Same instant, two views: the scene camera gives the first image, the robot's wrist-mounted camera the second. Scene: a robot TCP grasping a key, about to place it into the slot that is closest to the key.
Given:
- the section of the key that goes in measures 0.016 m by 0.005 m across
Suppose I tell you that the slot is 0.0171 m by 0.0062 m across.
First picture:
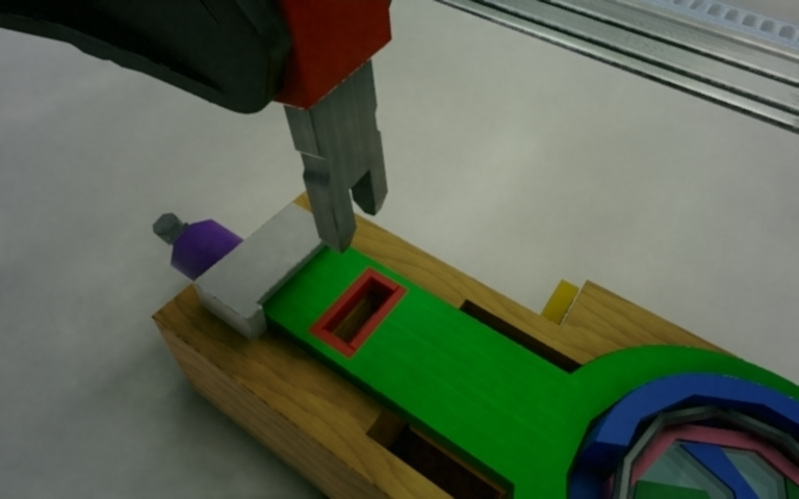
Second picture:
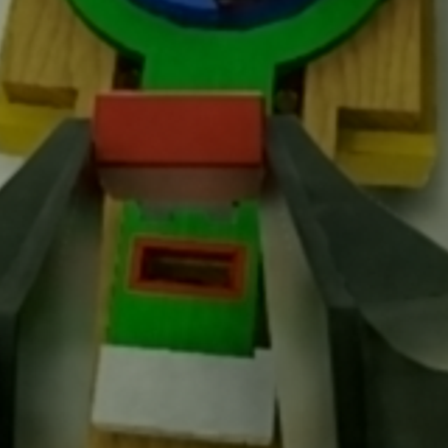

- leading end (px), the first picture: (357, 229)
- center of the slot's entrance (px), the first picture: (360, 309)
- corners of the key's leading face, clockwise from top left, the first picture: (370, 203), (385, 208), (343, 257), (328, 251)
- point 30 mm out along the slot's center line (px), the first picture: (360, 220)
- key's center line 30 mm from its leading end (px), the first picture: (328, 78)
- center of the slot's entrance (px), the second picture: (187, 267)
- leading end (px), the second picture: (190, 213)
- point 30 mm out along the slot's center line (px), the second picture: (180, 213)
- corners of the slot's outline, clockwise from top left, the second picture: (144, 248), (234, 255), (231, 287), (141, 279)
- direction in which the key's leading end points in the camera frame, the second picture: [0.03, 0.43, 0.90]
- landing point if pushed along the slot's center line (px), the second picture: (195, 265)
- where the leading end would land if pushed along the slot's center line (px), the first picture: (357, 315)
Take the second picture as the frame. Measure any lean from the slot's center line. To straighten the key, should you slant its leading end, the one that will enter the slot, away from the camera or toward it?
toward
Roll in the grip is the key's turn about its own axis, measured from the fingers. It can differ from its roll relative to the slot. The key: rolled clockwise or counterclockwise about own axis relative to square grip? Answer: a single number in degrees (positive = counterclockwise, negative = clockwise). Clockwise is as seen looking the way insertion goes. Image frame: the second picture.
-1
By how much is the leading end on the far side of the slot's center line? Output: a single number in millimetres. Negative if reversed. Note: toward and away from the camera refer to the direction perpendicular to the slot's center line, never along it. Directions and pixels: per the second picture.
0
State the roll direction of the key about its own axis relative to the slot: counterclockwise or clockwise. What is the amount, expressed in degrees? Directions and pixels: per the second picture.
counterclockwise, 5 degrees
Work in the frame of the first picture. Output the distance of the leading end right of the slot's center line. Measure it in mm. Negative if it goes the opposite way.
-1
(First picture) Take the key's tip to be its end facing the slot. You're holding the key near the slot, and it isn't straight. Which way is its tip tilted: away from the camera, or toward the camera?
toward
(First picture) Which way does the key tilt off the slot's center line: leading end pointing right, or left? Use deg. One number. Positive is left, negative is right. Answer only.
-8
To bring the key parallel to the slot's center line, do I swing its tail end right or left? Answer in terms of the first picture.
right
